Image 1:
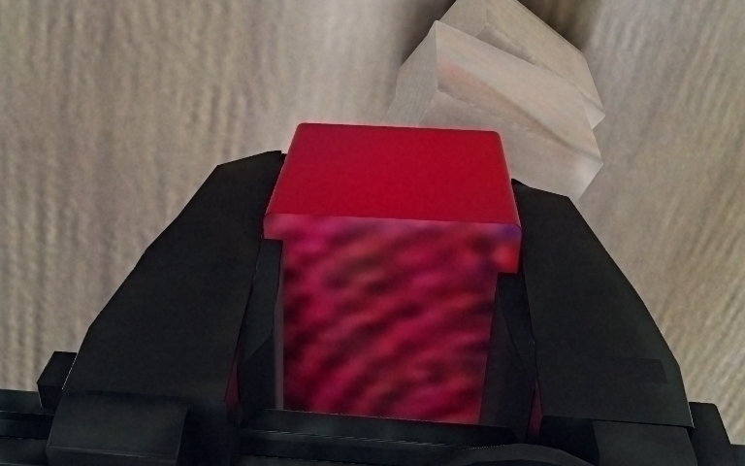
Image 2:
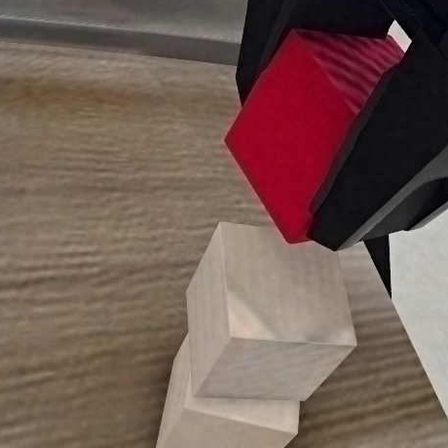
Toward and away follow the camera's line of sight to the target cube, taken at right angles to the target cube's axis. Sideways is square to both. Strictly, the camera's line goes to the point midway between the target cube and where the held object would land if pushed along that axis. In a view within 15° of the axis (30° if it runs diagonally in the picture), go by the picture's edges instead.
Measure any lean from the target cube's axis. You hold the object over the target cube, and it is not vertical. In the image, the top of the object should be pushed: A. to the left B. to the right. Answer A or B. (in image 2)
A
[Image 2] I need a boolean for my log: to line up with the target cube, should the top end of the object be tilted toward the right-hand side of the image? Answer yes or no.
no
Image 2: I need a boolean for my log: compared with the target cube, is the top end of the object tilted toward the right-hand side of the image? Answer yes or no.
yes
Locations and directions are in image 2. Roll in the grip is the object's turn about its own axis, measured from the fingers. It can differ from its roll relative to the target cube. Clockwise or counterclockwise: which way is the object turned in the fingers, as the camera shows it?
counterclockwise
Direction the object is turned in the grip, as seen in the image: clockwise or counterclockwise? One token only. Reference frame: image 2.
counterclockwise
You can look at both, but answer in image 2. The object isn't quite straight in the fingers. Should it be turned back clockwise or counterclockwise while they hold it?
It should be turned back clockwise, 2 degrees.
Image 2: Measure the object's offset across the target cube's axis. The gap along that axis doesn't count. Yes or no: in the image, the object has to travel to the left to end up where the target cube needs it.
No
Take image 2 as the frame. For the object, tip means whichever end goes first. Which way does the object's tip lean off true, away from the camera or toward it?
Toward
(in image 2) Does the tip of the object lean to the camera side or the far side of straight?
It leans to the camera side, by 5°.
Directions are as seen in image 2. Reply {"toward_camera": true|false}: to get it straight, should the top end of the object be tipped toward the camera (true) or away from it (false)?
{"toward_camera": true}
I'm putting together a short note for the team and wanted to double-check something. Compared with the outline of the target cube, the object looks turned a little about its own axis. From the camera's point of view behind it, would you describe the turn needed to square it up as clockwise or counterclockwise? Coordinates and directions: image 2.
Clockwise
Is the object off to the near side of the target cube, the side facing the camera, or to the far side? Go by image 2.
far
